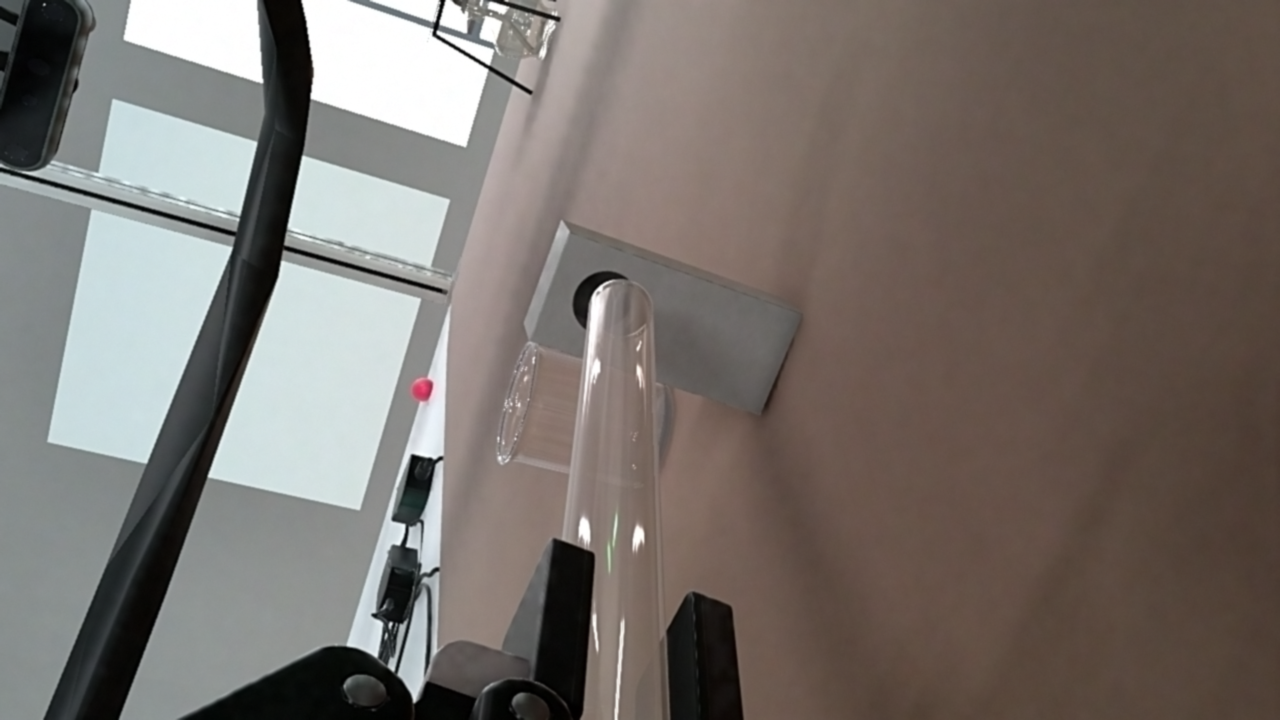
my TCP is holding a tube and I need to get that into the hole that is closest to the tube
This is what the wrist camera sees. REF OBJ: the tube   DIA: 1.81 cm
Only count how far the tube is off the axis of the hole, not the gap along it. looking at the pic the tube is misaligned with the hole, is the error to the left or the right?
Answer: to the right

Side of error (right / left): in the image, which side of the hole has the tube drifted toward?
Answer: Right

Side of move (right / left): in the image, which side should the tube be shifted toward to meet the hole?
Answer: Left

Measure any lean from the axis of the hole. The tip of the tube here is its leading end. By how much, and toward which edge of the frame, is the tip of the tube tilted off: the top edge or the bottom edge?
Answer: 5° toward the top edge

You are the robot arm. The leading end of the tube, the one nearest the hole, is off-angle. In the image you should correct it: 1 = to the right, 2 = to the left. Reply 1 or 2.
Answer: 2

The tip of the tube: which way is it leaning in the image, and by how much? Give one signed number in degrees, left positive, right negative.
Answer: -10°
